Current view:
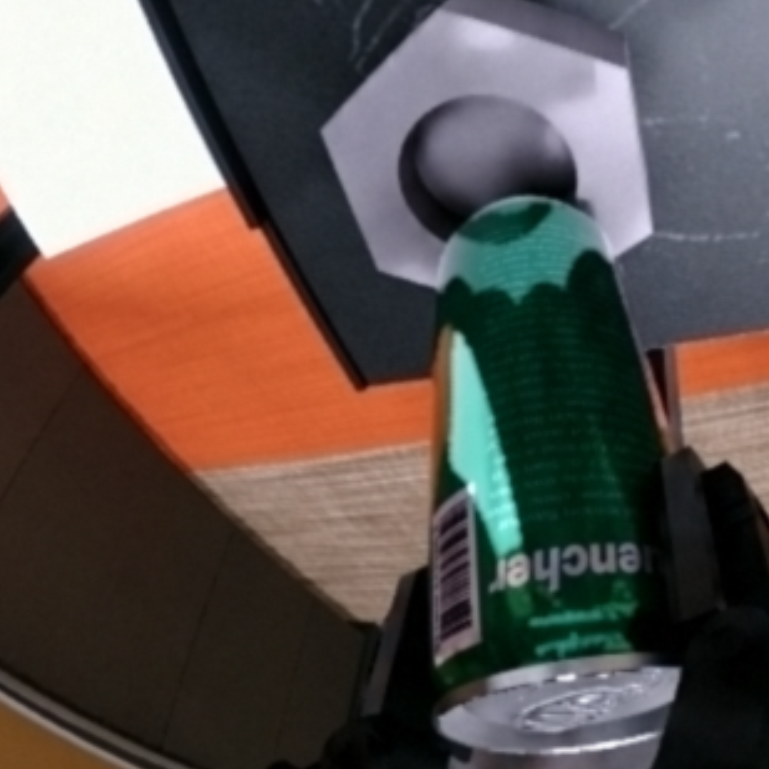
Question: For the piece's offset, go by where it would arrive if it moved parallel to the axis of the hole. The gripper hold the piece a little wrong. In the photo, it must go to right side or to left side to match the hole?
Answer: Left side

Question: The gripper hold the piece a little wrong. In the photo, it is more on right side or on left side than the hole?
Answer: Right side

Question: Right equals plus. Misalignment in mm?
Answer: 18 mm

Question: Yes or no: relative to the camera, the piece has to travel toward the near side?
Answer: Yes

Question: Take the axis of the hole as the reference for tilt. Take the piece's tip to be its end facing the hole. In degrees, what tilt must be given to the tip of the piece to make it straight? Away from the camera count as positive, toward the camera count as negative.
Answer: -3.1°

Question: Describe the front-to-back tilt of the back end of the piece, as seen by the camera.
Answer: Leaning toward the camera

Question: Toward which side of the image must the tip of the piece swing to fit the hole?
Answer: Right

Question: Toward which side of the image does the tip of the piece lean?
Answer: Left
